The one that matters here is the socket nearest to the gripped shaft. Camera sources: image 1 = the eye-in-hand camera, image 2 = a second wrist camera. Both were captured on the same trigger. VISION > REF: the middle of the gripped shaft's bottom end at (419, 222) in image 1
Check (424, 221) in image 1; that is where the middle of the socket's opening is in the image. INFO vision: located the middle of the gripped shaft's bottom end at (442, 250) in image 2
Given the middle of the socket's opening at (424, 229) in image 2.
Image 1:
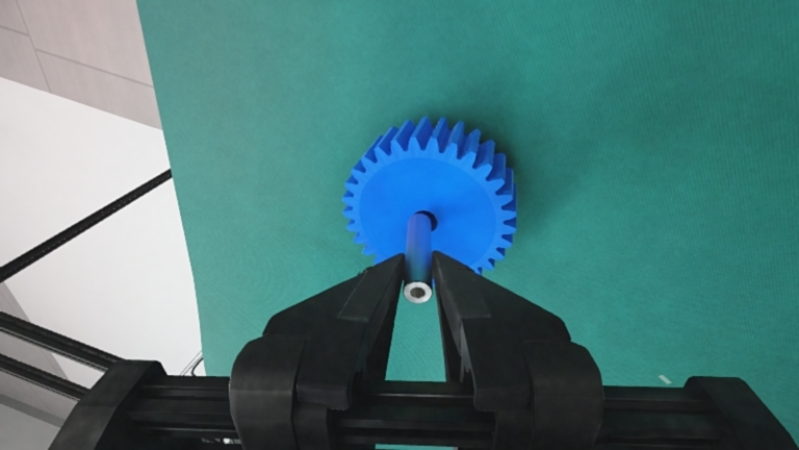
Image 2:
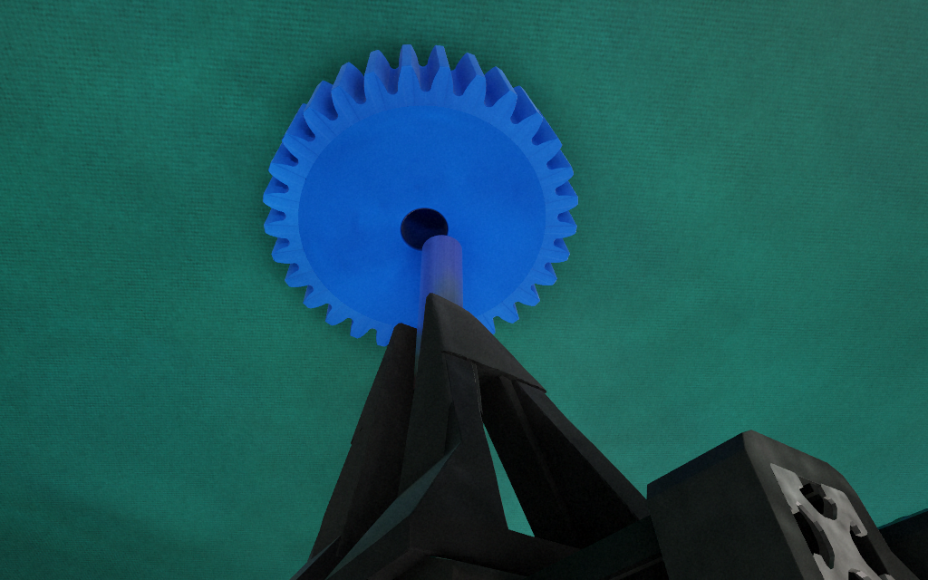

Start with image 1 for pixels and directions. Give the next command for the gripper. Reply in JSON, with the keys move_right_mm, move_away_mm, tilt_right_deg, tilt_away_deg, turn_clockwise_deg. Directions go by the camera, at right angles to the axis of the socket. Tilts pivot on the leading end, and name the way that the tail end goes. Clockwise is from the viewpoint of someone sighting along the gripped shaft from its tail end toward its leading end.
{"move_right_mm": 2.4, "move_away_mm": 5.0, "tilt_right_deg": -10, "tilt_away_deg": 6, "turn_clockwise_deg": 0}
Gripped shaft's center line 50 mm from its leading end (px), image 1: (417, 287)
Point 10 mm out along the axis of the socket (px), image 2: (425, 245)
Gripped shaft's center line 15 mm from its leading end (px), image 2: (441, 284)
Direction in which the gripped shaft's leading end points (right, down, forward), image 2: [-0.01, -0.69, 0.72]
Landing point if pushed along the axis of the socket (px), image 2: (440, 235)
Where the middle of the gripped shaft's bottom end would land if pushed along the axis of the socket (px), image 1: (423, 213)
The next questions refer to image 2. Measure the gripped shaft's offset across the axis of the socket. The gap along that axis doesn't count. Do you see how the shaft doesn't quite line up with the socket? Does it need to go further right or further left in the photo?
It needs to go further left.
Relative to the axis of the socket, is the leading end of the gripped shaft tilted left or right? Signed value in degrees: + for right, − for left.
+4
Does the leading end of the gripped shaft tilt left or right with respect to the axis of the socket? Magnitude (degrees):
Right, 4°
